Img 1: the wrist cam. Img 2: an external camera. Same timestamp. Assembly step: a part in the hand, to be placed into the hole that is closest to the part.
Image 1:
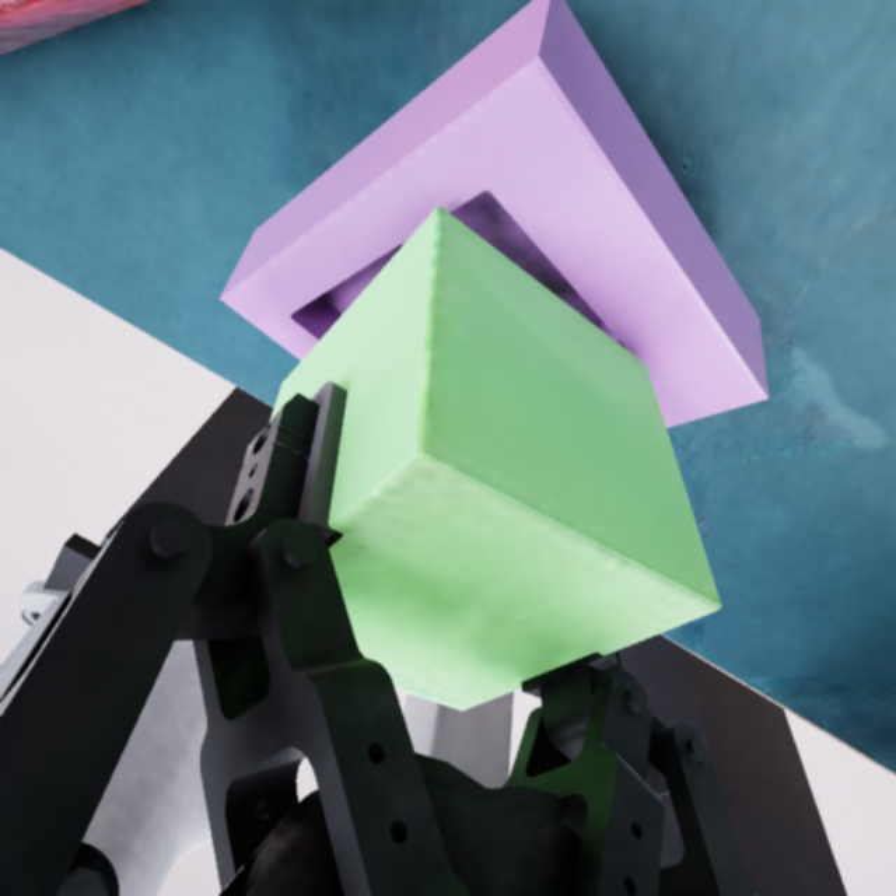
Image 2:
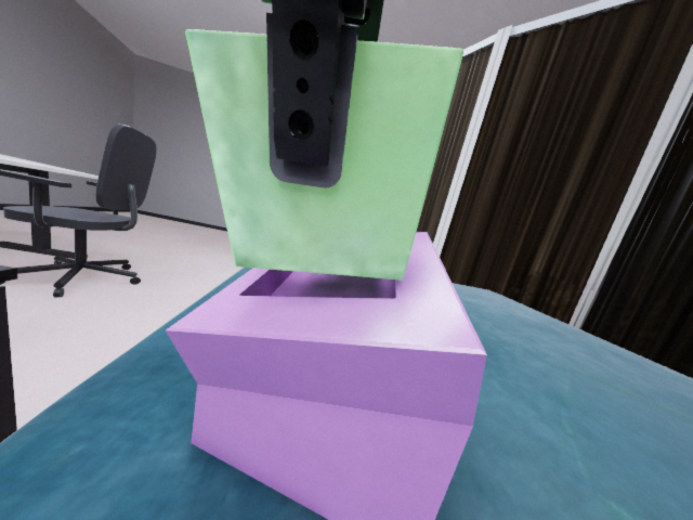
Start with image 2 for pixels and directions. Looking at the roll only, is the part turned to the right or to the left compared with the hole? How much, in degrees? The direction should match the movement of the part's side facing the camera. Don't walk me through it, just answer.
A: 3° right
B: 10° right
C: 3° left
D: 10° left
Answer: B
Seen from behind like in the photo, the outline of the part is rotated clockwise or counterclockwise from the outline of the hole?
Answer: counterclockwise
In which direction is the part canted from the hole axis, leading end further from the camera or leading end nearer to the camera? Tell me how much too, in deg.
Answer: 3° further
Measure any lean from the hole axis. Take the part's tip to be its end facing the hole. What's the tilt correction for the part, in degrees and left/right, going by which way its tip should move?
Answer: 11° right
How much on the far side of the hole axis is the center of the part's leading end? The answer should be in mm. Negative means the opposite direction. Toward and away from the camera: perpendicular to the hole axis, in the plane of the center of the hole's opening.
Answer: 0.5
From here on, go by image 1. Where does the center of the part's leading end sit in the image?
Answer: [458, 373]
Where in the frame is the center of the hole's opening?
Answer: [466, 346]
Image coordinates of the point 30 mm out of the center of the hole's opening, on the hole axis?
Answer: [447, 435]
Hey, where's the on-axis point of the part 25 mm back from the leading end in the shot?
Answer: [455, 443]
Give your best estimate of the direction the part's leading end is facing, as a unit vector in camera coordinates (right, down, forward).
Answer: [0.04, -0.74, 0.67]
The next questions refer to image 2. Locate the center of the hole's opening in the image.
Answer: [330, 262]
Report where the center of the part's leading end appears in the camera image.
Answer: [327, 245]
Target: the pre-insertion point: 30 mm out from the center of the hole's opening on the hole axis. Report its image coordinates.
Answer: [321, 209]
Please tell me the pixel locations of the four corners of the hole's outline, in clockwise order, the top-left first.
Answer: [235, 295], [299, 244], [395, 239], [395, 298]
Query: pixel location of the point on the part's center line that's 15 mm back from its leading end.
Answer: [328, 218]
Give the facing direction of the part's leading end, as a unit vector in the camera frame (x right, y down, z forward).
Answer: [-0.07, 0.91, 0.41]
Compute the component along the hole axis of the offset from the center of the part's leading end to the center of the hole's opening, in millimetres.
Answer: 10.1
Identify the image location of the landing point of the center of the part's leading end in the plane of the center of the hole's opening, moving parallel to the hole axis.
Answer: [330, 262]
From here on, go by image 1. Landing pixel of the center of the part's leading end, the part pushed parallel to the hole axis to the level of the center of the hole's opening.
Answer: [465, 345]
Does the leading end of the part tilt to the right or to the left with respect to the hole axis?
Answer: Left
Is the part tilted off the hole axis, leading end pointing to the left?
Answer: Yes
